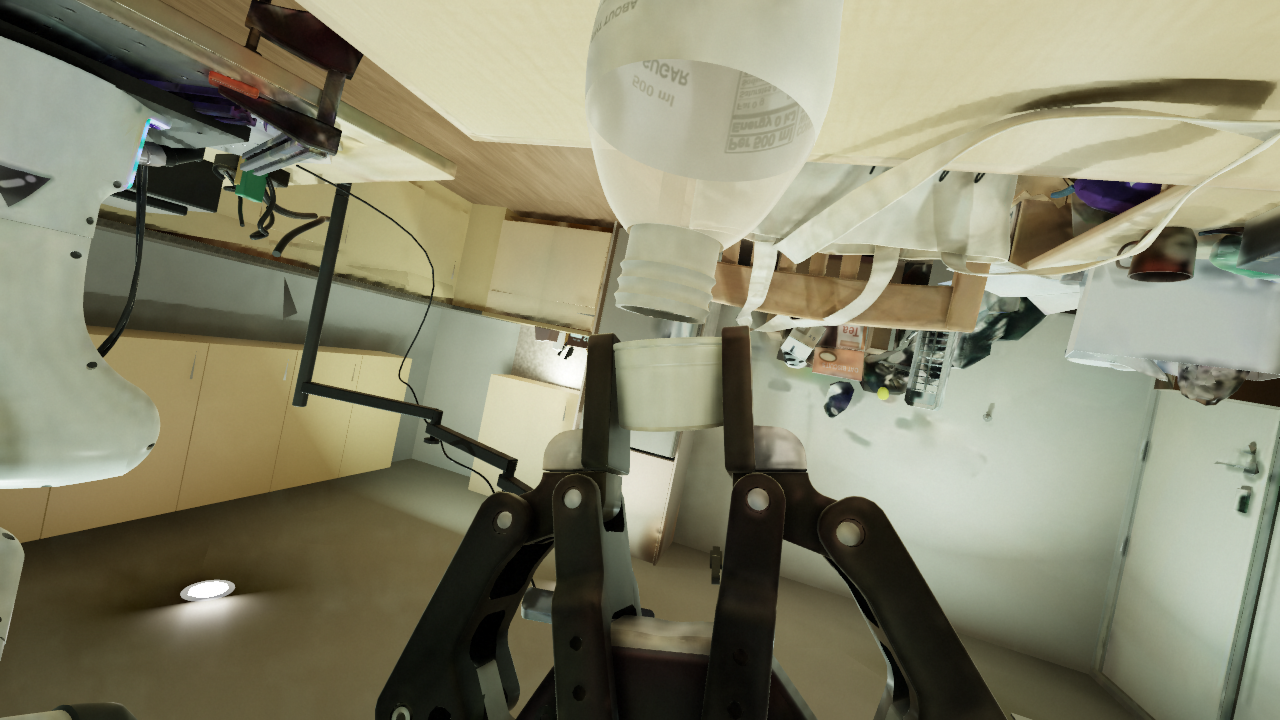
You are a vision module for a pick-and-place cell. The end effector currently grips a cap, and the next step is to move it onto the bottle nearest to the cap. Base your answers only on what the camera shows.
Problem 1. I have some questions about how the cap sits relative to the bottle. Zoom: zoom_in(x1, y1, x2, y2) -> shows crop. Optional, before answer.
zoom_in(580, 300, 770, 490)
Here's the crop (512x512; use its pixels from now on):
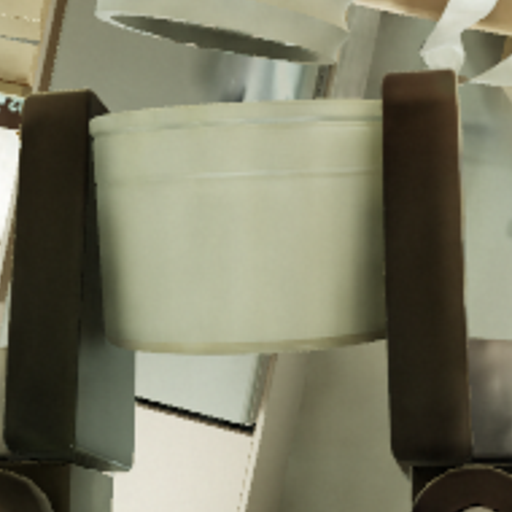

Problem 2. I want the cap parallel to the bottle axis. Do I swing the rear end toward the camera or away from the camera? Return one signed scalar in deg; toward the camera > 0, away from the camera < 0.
-1

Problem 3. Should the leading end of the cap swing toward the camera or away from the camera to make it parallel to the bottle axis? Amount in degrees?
toward, 1°

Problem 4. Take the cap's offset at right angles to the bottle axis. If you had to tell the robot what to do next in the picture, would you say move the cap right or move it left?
I'd say move it left.

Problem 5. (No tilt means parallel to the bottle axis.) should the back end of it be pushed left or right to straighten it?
left

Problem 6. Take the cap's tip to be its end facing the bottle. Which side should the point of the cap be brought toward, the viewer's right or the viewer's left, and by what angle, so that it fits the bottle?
The viewer's right, 14°

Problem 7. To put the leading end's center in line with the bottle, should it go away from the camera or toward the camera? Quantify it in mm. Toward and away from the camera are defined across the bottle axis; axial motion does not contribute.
Unclear from this view: probably between 13.0 mm toward and 1.0 mm toward. I'd look again from closer, or from another side.
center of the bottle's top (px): (214, 39)
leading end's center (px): (243, 112)
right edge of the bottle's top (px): (336, 63)
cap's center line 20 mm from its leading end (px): (252, 305)
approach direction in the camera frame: [0.20, -0.98, 0.00]
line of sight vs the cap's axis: 86°
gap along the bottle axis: 6.6 mm
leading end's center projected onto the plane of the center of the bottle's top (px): (255, 50)
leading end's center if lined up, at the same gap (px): (201, 102)
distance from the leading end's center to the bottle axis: 5.1 mm
